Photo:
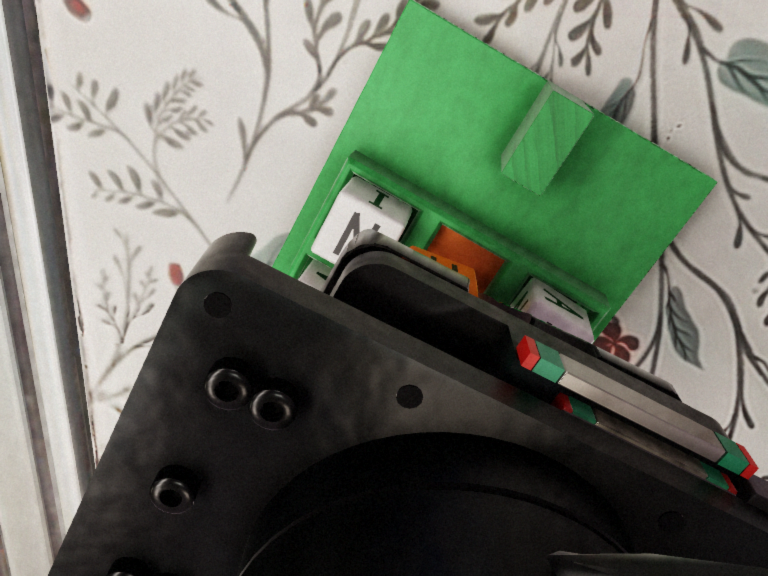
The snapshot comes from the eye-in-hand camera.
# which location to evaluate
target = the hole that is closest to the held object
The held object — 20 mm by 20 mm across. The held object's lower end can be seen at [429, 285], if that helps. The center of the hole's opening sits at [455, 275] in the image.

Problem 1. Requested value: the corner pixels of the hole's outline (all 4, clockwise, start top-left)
[440, 222], [511, 262], [468, 325], [401, 287]
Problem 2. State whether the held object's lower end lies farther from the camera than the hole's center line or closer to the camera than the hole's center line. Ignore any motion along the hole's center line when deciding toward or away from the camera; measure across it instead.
farther
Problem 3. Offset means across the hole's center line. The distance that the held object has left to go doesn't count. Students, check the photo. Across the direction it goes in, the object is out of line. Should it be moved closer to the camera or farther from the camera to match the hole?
Closer
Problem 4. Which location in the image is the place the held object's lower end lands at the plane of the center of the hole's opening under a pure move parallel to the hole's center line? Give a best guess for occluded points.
[432, 275]
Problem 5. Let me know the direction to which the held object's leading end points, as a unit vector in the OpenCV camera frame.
[0.05, -0.44, 0.90]
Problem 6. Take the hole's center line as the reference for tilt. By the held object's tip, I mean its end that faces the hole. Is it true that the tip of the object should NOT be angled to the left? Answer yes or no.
yes
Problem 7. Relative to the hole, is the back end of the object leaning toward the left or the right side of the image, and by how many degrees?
Toward the right side, 6 degrees
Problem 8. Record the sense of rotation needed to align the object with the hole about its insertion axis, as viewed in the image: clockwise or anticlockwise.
clockwise
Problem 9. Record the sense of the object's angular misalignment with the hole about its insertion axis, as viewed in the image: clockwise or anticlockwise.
anticlockwise
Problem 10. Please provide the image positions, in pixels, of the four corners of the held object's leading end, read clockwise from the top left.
[410, 243], [476, 268], [447, 325], [384, 302]
